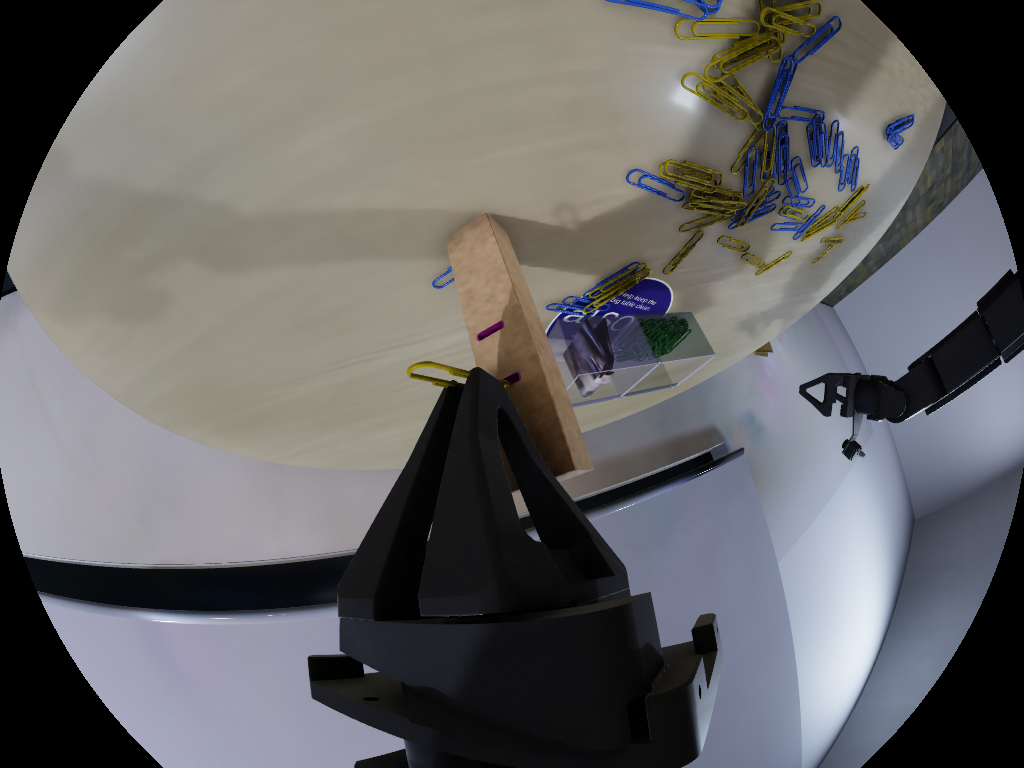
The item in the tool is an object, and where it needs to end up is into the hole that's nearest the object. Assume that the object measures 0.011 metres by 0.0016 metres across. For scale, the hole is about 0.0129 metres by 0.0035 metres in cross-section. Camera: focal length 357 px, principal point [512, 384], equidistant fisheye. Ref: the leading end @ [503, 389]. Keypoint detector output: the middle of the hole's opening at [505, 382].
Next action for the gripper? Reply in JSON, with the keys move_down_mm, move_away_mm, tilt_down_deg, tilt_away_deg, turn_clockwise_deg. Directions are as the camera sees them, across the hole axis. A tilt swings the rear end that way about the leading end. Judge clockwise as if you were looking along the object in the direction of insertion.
{"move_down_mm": -2.6, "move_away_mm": 0.4, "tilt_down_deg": -5, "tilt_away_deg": 2, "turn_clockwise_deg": -1}
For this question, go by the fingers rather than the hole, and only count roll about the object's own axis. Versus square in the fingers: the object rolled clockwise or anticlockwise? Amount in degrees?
Clockwise, 0.1 degrees
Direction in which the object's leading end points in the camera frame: [0.50, 0.12, 0.86]
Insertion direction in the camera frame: [0.50, 0.21, 0.84]
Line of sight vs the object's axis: 32.0 degrees
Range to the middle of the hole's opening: 13.9 cm
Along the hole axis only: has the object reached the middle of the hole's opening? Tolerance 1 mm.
Yes
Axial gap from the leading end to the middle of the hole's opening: 0.1 mm
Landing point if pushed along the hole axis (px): [503, 389]
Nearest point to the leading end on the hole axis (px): [505, 382]
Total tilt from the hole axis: 5.1 degrees
